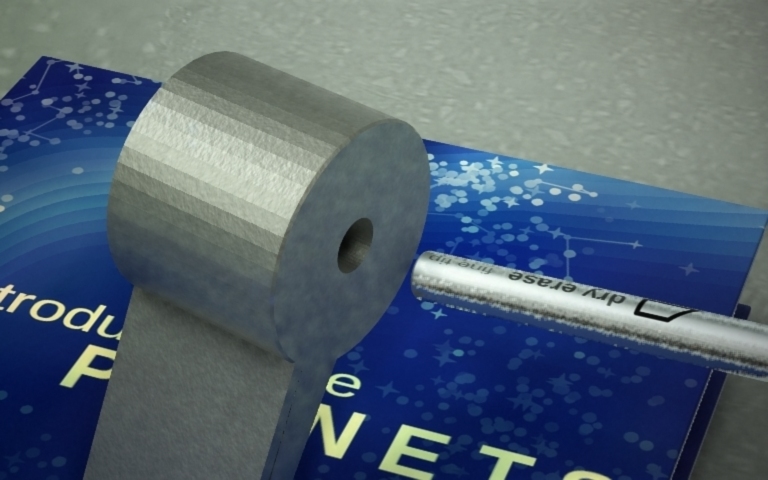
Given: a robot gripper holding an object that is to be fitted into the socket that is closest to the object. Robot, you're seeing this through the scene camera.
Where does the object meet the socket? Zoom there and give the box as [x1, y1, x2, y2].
[270, 120, 570, 420]
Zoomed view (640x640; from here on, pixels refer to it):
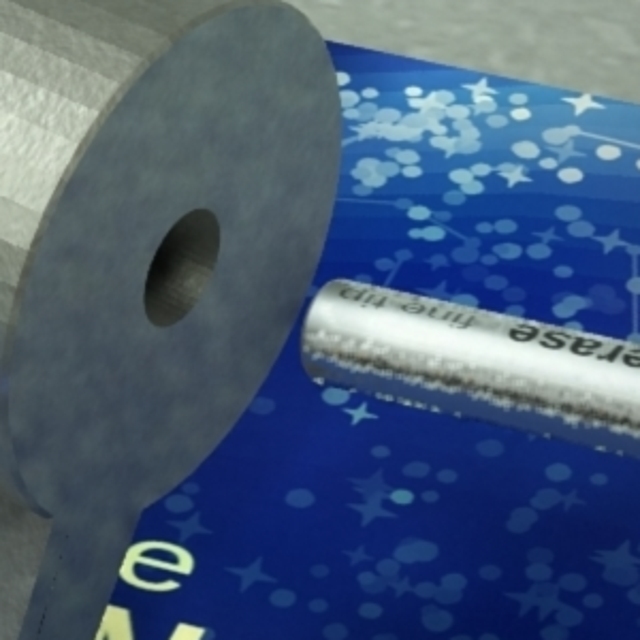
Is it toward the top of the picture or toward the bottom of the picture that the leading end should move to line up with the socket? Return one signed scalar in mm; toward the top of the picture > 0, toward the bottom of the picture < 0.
-0.2
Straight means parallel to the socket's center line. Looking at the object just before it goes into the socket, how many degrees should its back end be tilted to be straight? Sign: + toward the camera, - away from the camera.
-4°
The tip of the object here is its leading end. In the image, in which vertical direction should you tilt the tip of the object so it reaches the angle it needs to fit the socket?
Up
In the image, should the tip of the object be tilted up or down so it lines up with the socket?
up
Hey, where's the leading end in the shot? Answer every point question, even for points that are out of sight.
(324, 329)
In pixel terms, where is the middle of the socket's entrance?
(182, 268)
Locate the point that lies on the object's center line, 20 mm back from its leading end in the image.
(516, 373)
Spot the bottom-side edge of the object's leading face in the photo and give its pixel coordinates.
(310, 381)
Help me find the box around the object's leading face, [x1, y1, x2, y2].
[295, 277, 353, 382]
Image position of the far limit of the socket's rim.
(209, 280)
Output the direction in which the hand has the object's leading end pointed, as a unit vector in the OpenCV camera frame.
[-0.84, -0.18, 0.52]
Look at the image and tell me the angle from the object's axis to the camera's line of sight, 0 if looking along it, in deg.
60
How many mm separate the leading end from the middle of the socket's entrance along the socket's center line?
15.6 mm
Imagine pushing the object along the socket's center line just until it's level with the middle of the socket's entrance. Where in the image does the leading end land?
(186, 267)
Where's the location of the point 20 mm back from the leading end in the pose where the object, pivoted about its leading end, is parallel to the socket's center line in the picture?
(509, 413)
